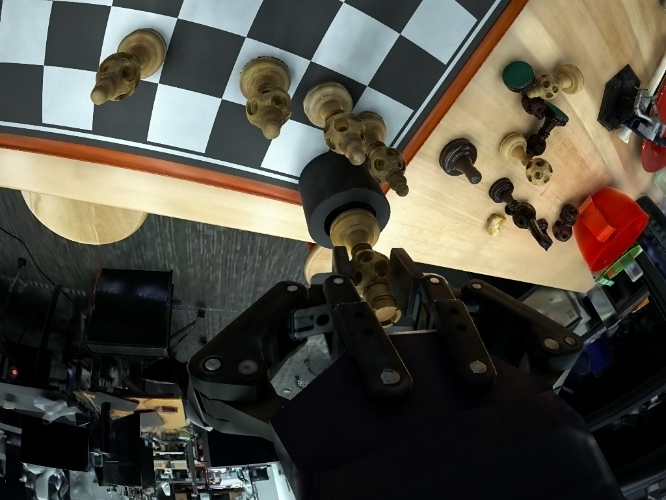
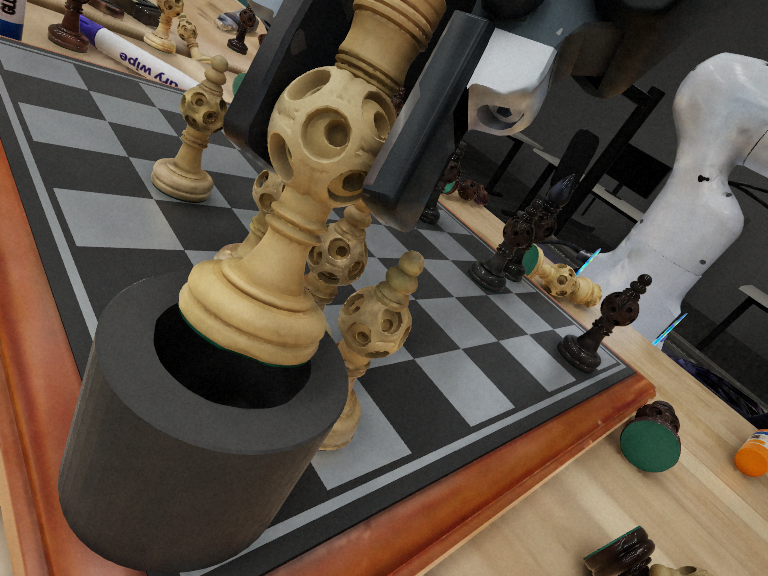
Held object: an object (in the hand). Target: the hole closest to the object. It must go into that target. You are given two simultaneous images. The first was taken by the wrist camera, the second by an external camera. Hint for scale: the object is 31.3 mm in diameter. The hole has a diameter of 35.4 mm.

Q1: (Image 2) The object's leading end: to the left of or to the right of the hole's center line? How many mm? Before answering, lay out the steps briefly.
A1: Leading end at (248, 327), hole at (238, 346)
Gap along the axis ≈ 6.1 mm
Pushed straight in, it lands at (239, 347)
Its miss has a component of 1.9 px right
Scale that way ≈ 4.56 px/mm
Offset = 1.9 / 4.56 = 0.4 mm
=> 0.4 mm right
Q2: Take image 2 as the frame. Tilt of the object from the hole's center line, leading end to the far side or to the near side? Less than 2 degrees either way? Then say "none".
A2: Near side
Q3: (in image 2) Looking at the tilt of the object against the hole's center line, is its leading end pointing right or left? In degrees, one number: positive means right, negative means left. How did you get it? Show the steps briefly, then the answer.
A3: Leading end at (248, 327)
50 mm back along its center line: (350, 113)
If it were straight, that would be at (345, 116)
The difference has a component of 4.1 px right
At about 5.57 px/mm, that's 4.1 / 5.57 = 0.7 mm
Its tail end leans asin(0.7 / 50) = 1° that way, so its leading end points left
=> -1
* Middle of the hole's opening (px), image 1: (350, 222)
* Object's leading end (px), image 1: (353, 228)
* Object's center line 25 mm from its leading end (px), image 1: (362, 252)
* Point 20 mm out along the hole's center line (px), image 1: (359, 245)
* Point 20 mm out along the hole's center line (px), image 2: (269, 277)
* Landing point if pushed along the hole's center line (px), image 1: (351, 222)
